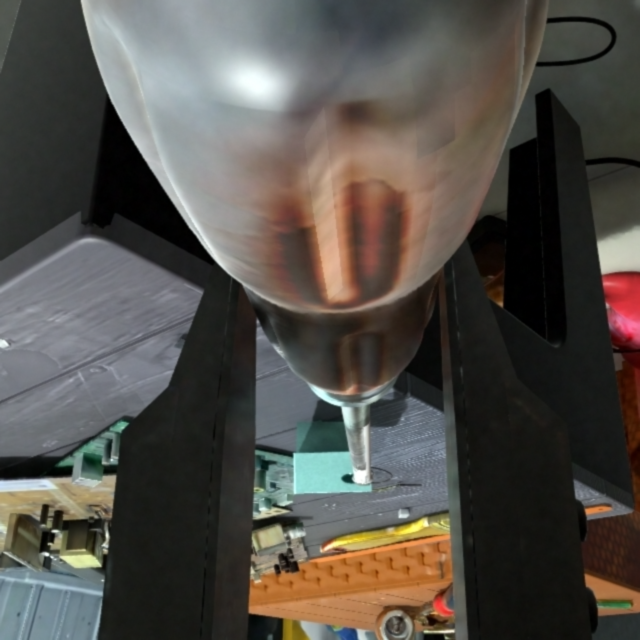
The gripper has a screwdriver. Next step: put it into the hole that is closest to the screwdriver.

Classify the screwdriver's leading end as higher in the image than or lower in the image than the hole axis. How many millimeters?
2.9 mm lower
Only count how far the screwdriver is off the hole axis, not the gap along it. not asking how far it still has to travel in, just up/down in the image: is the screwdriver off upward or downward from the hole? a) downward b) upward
a
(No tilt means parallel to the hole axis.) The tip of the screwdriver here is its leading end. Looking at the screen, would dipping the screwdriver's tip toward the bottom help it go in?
No
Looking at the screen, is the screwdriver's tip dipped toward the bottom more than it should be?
Yes
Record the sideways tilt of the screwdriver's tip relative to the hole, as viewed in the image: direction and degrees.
Right, 3°
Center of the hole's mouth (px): (351, 478)
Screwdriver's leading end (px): (363, 484)
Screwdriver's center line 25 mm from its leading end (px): (362, 478)
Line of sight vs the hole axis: 2 degrees
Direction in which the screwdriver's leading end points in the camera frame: [0.06, 0.31, 0.95]
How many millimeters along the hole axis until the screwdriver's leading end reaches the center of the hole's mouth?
Hard to tell from nearly end-on: probably 0 to 25 mm. A side view would settle it.
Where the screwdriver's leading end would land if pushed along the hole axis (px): (363, 484)
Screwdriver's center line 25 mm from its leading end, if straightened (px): (366, 484)
